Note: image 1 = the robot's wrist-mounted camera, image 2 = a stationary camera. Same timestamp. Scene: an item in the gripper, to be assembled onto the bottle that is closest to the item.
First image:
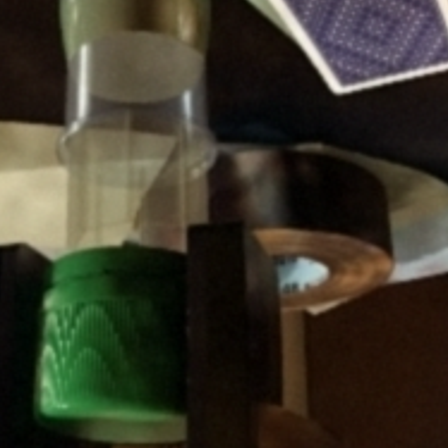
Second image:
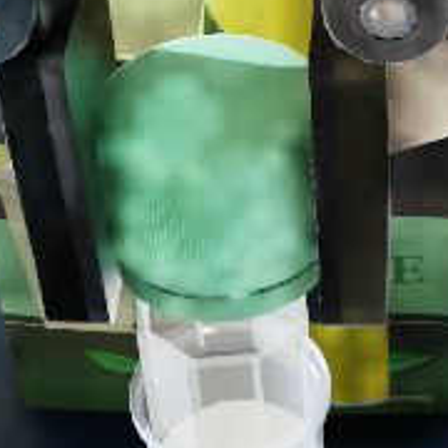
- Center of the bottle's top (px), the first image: x=137, y=246
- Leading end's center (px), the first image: x=133, y=279
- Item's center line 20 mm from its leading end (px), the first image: x=128, y=420
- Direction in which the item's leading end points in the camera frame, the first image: [0.06, -0.94, 0.34]
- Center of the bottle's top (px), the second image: x=221, y=302
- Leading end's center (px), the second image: x=225, y=246
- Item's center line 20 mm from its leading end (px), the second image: x=211, y=102
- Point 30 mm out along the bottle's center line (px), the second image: x=199, y=97
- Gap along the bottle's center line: 6 mm
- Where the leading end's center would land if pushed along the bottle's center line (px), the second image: x=229, y=284
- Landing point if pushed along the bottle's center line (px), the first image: x=133, y=238

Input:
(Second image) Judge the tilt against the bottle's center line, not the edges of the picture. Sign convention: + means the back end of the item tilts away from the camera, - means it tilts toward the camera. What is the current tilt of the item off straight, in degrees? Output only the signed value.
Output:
+3

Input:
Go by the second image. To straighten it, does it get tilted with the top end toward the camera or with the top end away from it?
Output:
Top toward

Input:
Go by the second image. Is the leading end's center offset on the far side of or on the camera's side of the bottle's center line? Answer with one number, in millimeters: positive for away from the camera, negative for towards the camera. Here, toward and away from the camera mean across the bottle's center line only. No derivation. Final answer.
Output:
3

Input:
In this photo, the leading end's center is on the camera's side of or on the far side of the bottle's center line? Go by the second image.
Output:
Far side

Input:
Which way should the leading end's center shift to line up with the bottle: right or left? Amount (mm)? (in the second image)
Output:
Left, 1 mm

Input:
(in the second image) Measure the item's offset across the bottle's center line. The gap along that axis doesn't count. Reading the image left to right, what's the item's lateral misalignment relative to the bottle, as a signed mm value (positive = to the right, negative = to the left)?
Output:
+1 mm

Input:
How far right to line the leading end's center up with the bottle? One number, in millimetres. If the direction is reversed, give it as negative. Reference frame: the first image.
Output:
0
